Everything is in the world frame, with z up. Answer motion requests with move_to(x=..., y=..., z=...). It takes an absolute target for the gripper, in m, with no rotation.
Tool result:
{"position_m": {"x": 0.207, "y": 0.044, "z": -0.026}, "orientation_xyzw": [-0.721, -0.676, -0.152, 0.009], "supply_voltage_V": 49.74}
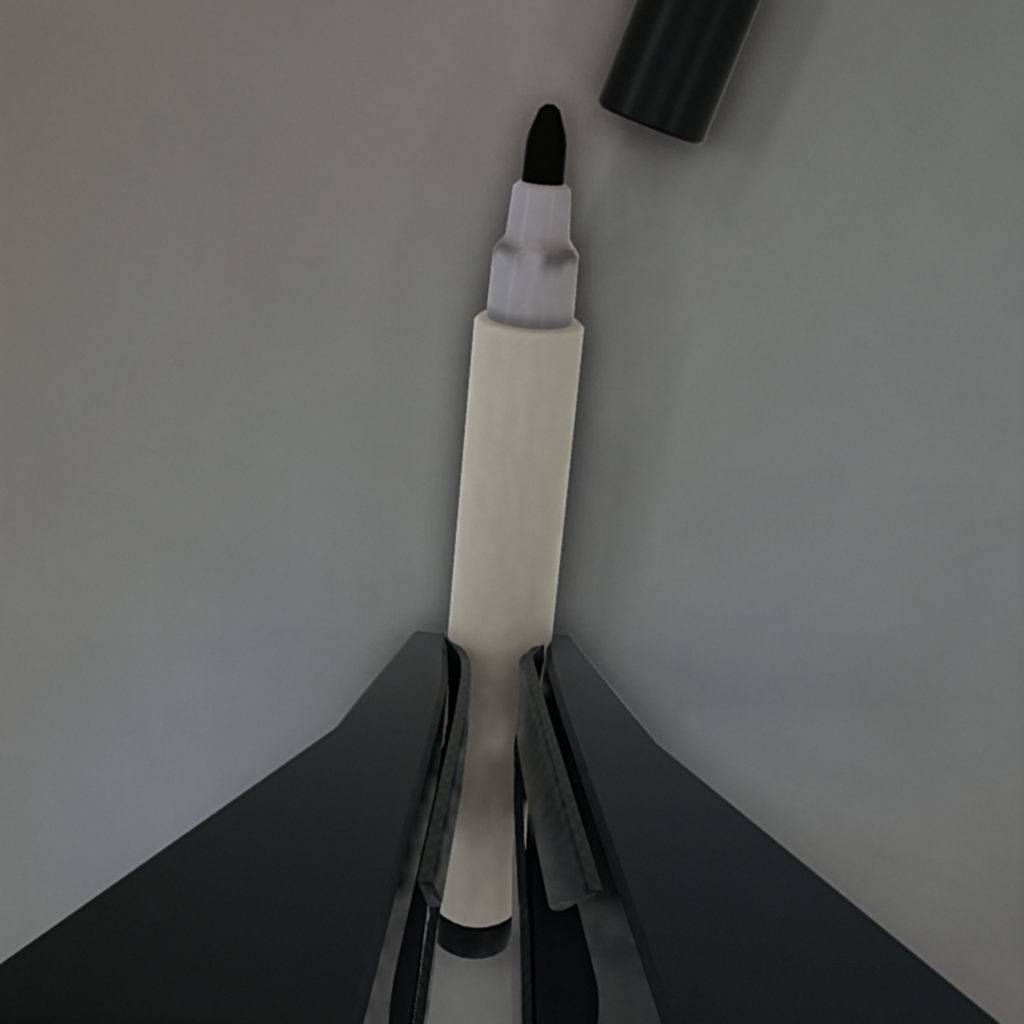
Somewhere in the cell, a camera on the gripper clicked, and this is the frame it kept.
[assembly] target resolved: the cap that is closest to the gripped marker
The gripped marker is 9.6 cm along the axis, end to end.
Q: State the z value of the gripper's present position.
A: -0.026 m
